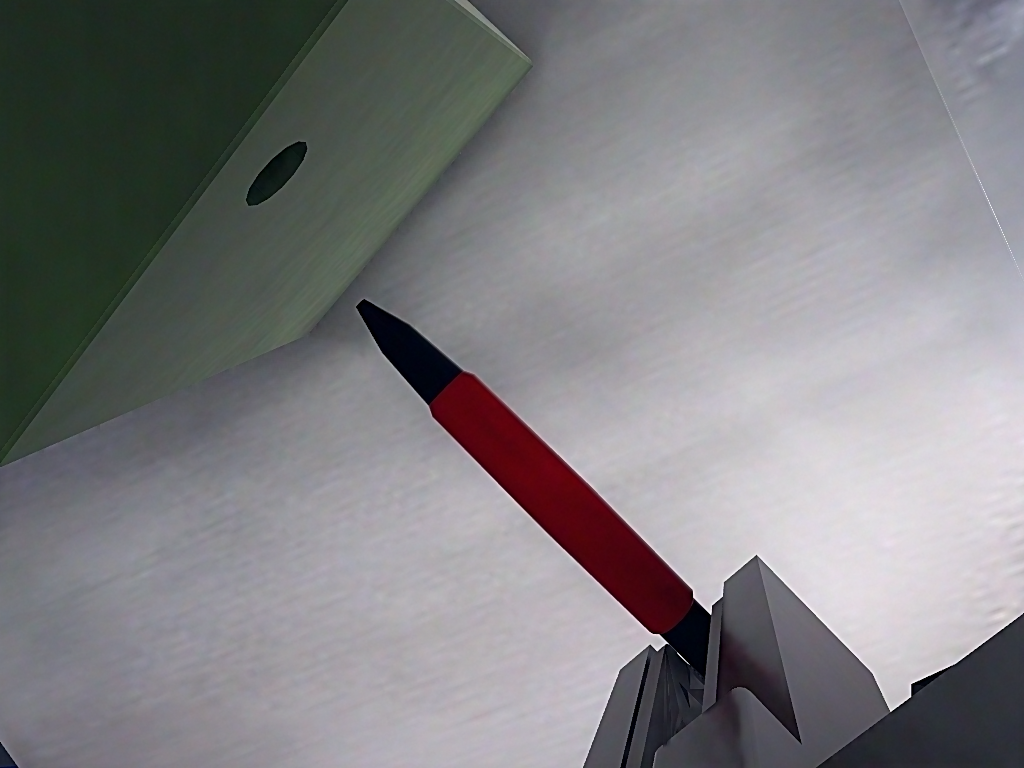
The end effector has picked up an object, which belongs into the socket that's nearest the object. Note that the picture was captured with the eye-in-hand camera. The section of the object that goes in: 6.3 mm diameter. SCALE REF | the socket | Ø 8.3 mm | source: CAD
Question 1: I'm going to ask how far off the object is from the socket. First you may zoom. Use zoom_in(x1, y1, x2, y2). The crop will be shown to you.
zoom_in(50, 30, 600, 580)
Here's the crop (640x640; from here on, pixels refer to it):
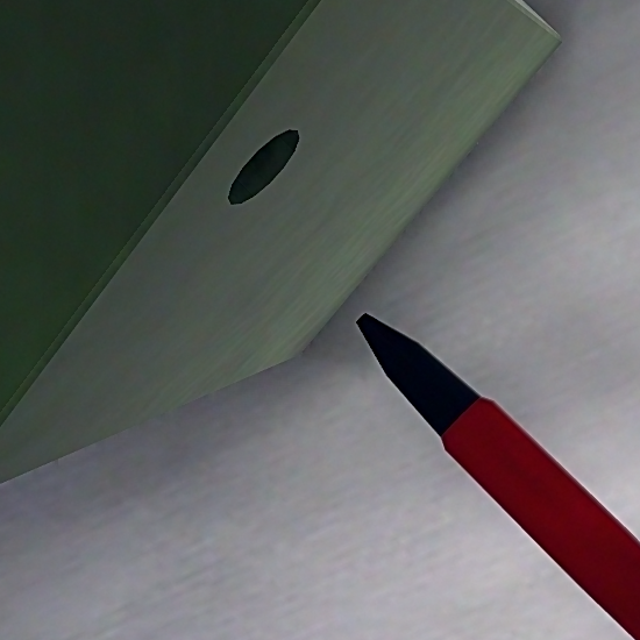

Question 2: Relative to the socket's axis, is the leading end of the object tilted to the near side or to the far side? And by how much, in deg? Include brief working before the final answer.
Leading end at [361, 318]
30 mm back along its center line: [610, 565]
If it were straight, that would be at [617, 556]
The difference has a component of 1.3 px to the near side
At about 2.0 px/mm, that's 1.3 / 2.0 = 0.6 mm
Its rear end leans asin(0.6 / 30) = 1° that way, so its leading end points to the far side
So: Far side, 1 degree

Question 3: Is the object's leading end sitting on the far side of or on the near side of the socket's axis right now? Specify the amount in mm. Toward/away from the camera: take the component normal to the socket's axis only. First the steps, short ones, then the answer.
Leading end at [361, 318], socket at [264, 167]
Gap along the axis ≈ 14.3 mm
Pushed straight in, it lands at [237, 203]
Its miss has a component of 5.2 px to the far side
Scale that way ≈ 3.73 px/mm
Offset = 5.2 / 3.73 = 1.4 mm
So: Far side, 1.4 mm

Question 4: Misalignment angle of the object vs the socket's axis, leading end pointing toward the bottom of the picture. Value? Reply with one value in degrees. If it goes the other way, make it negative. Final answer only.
-2
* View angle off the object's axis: 80 degrees
